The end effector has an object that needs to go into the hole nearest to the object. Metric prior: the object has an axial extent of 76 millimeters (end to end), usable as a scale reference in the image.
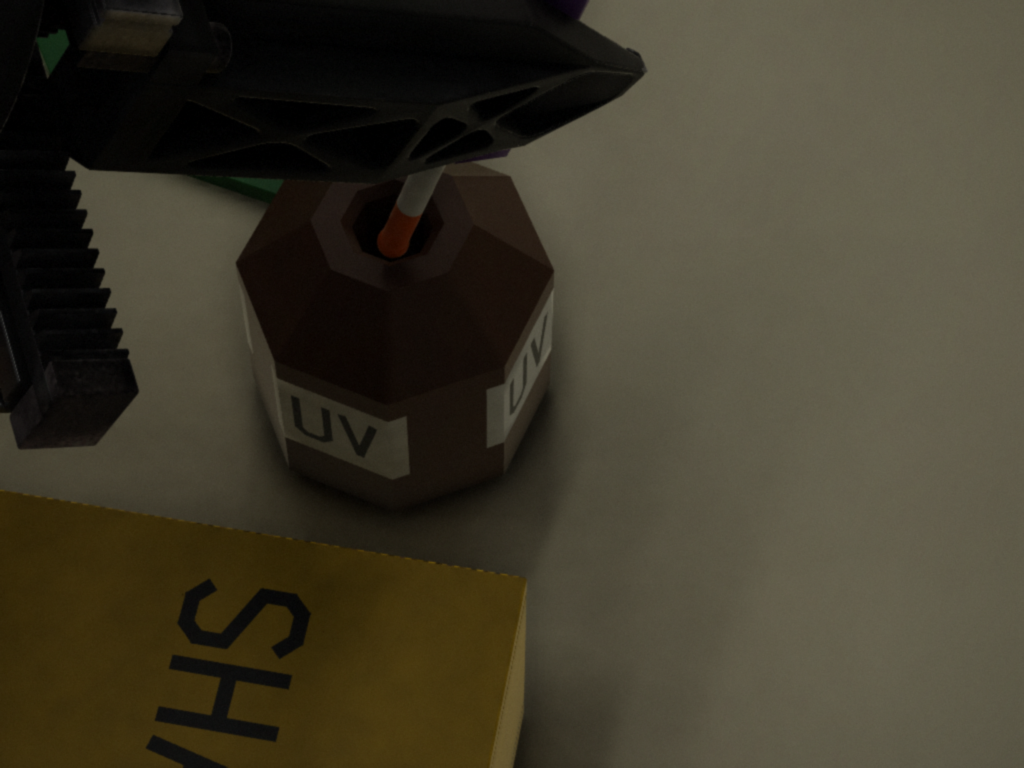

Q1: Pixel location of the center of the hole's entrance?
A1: (392, 222)
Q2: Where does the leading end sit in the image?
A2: (389, 250)
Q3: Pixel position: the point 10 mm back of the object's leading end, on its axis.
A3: (407, 212)
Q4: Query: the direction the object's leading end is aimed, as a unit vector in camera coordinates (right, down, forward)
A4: [-0.29, 0.49, 0.82]
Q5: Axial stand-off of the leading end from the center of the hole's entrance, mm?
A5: 2 mm
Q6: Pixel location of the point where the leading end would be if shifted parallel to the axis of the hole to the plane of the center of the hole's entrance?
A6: (389, 259)
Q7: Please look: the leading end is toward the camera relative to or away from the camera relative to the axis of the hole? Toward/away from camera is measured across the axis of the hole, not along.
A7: Toward
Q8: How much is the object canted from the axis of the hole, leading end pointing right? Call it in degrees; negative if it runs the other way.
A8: -16.5
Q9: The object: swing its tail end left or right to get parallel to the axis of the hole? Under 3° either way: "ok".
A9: Left
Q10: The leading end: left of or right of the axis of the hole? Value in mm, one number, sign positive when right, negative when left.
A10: -1
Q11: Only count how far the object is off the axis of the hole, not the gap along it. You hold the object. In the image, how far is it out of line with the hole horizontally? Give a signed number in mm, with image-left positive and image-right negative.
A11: +1 mm
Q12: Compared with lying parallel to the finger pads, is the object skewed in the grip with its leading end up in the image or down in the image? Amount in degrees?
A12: 0.1° down
